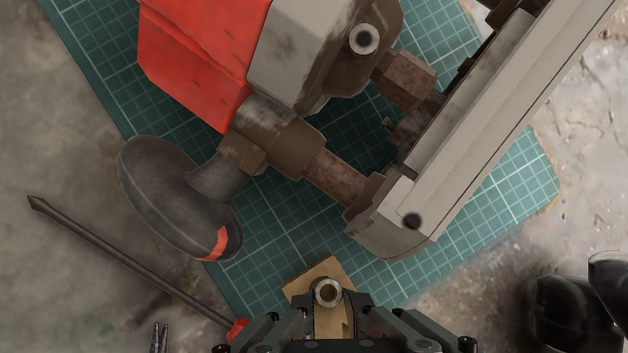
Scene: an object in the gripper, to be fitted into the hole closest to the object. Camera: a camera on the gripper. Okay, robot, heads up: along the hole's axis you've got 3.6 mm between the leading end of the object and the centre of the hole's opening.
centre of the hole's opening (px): (323, 291)
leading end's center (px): (327, 292)
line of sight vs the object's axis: 3 degrees
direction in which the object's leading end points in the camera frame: [-0.01, 0.31, 0.95]
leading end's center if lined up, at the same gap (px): (322, 291)
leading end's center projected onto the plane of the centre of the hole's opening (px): (327, 293)
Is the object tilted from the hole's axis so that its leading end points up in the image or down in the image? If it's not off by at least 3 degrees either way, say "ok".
ok
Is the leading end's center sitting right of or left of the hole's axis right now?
right
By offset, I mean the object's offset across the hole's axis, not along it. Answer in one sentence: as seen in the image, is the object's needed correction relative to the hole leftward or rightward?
Its needed correction is leftward.
